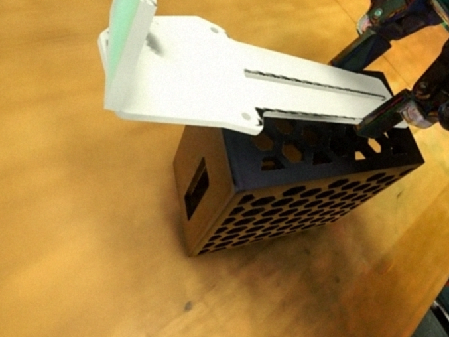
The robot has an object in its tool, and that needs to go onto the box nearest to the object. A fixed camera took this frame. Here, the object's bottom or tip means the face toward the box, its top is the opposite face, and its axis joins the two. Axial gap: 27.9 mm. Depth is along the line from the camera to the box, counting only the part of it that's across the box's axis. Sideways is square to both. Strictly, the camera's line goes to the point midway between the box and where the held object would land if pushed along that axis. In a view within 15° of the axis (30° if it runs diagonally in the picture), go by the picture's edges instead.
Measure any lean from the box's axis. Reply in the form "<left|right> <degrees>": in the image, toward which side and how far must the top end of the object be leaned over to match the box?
left 2.9
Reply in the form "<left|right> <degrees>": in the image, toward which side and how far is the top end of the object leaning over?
right 2.9
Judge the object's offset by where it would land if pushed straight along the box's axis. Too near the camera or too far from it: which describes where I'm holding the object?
Too near the camera.
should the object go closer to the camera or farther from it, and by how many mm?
farther from the camera, 27.5 mm
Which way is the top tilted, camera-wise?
Away from the camera.
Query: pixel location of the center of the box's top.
[328, 116]
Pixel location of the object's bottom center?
[298, 93]
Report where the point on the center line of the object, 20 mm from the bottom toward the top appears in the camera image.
[321, 65]
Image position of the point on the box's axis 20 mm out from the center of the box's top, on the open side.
[344, 98]
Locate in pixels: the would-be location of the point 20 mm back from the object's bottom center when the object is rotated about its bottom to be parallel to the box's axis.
[315, 68]
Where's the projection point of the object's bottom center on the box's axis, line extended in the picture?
[351, 90]
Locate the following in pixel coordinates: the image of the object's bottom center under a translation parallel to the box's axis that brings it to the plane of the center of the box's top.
[279, 121]
